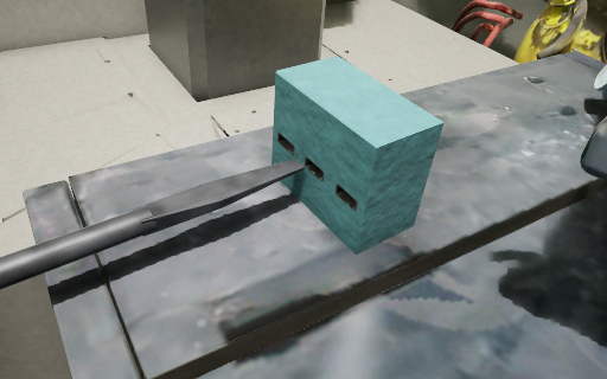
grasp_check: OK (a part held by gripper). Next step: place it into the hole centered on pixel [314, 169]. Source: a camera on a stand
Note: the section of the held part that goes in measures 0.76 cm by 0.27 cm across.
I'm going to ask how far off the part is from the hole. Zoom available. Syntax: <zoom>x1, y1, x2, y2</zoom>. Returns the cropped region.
<zoom>230, 100, 350, 220</zoom>
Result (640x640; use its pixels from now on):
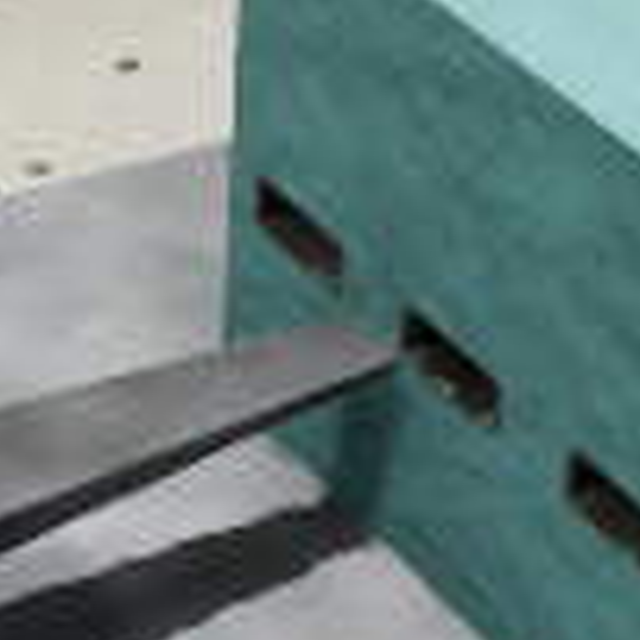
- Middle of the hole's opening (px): (450, 368)
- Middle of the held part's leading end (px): (375, 340)
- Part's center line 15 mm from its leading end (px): (155, 419)
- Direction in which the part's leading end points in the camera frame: [0.81, -0.32, 0.50]

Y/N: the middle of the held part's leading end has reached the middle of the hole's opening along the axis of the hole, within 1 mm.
Yes
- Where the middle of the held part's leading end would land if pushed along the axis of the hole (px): (384, 336)

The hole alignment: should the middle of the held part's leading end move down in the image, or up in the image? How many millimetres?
Down, 3.0 mm

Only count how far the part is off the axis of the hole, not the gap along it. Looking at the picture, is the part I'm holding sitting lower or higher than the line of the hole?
higher

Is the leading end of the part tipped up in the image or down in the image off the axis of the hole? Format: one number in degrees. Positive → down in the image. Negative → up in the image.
0

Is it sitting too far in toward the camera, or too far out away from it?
Too far out away from it

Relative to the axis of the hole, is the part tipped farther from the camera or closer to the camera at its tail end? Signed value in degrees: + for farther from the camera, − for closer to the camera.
-1
